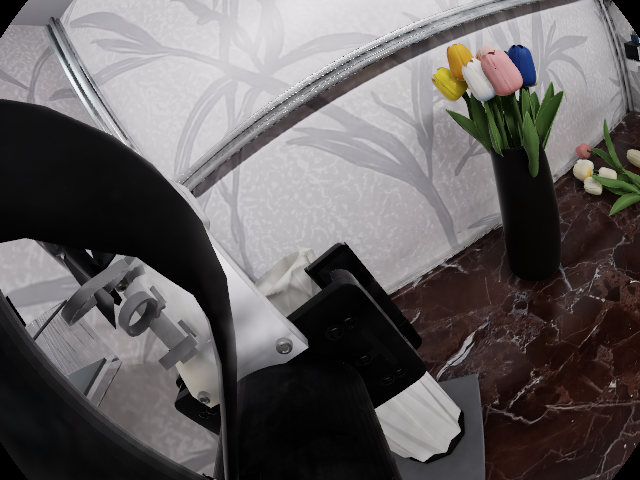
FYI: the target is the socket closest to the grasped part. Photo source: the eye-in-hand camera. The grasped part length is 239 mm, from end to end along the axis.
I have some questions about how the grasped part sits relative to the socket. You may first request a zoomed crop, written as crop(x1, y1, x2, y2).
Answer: crop(110, 120, 470, 480)
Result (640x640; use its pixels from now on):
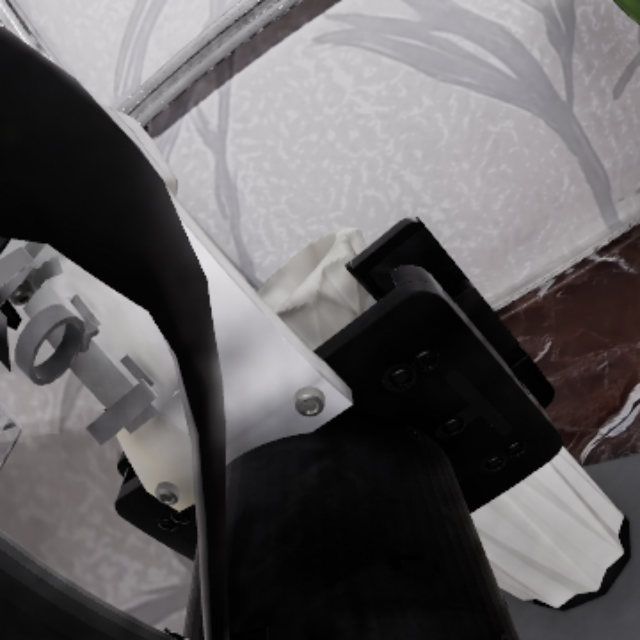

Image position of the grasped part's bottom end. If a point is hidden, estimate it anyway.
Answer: (565, 548)

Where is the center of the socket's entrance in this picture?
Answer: (566, 548)

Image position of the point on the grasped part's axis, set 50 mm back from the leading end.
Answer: (529, 519)

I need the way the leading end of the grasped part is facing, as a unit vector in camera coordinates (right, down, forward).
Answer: [0.64, 0.74, 0.18]

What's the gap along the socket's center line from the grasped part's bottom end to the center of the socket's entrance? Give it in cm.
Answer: Can't tell exactly from this far: probably 0.50 to 4.00 cm. A closer look would settle it.

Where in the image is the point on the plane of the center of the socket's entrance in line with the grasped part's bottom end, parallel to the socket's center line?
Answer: (572, 553)

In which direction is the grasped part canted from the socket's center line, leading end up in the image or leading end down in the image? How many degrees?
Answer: down, 12°

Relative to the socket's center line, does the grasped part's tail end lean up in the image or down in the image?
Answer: up

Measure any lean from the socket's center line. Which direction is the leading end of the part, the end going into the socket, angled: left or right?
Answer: right

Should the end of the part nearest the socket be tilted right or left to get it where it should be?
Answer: left

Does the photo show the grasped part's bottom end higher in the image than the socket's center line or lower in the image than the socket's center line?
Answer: lower
